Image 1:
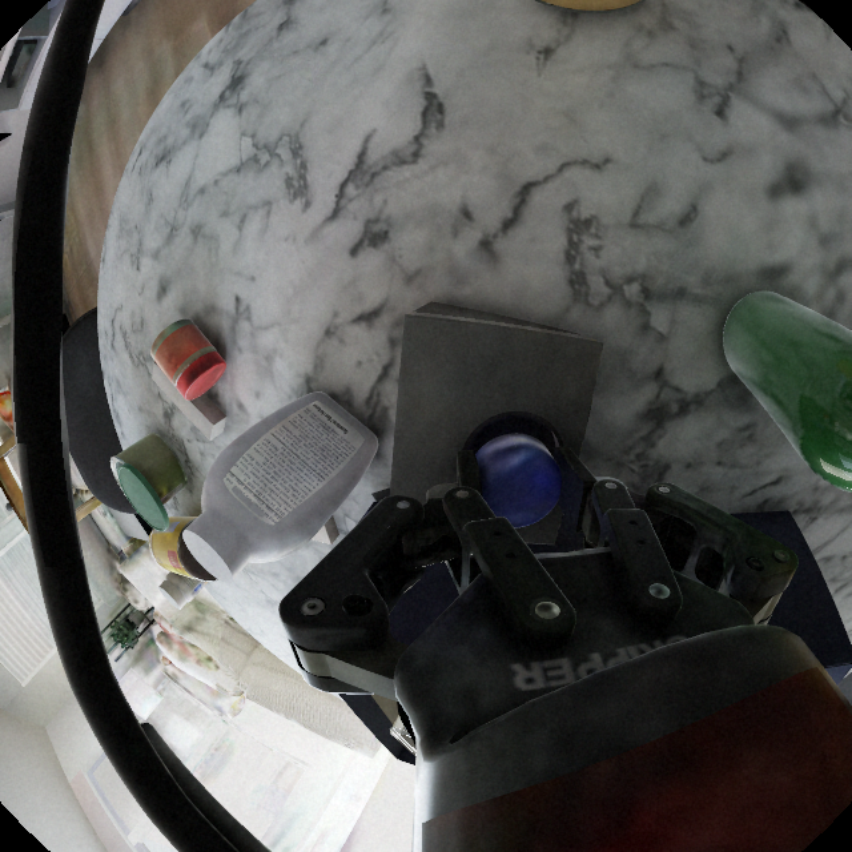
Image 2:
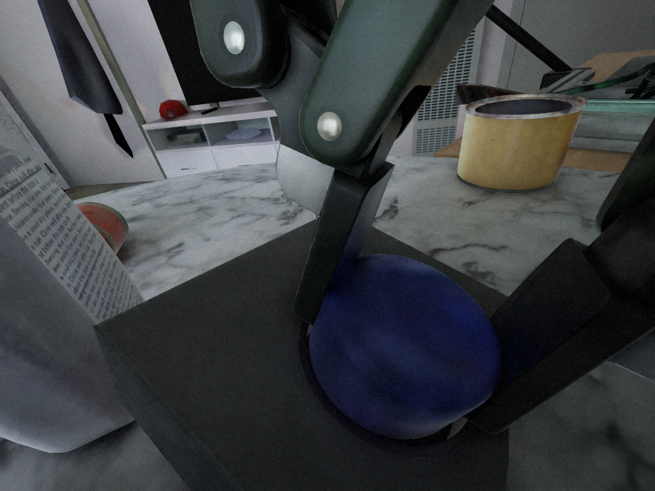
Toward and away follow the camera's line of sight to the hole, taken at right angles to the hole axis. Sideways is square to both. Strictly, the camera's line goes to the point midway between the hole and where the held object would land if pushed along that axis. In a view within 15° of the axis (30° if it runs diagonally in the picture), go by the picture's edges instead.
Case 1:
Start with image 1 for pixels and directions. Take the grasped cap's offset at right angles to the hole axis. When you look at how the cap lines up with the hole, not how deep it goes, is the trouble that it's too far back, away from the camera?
Yes
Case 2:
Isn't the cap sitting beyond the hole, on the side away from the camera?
Yes
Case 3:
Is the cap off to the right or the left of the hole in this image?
The left
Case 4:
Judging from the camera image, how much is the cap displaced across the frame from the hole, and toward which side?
2.4 mm toward the left
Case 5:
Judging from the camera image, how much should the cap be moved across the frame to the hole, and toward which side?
2.4 mm toward the right
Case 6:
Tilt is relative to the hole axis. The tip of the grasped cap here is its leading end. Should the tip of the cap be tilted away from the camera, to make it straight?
Yes
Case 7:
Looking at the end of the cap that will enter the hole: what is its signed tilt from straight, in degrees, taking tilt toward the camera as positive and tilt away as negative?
4°
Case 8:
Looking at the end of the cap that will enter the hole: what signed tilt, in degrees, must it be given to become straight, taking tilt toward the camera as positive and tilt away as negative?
-4°
